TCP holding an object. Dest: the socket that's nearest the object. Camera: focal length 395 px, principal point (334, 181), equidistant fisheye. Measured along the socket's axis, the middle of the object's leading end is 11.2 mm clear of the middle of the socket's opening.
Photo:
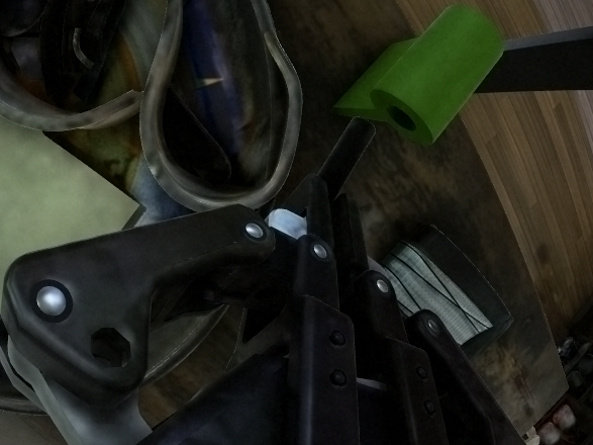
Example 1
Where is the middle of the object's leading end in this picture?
(366, 122)

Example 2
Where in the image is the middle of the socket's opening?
(400, 118)

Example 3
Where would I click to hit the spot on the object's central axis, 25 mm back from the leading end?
(330, 179)

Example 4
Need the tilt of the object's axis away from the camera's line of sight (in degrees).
76 degrees

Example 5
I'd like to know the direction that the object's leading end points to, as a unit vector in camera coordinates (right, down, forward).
[0.53, -0.85, 0.07]

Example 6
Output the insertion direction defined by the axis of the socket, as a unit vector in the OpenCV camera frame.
[0.65, -0.75, 0.10]

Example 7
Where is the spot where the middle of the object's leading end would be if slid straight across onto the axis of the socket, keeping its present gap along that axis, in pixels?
(382, 139)

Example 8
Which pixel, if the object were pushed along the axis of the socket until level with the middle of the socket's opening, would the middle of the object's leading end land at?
(384, 100)

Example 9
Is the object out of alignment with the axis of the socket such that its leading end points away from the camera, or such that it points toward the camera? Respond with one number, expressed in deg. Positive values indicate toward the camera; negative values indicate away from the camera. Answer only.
2

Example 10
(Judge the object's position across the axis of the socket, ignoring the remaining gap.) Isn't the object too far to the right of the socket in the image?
No

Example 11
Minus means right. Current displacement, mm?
9 mm

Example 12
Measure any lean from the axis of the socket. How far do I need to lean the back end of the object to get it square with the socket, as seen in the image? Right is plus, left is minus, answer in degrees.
-9°

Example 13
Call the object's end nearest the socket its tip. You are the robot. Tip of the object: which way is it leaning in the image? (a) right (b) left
b

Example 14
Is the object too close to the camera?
Yes.

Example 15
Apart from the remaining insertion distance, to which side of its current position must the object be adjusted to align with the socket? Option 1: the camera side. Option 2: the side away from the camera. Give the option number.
2
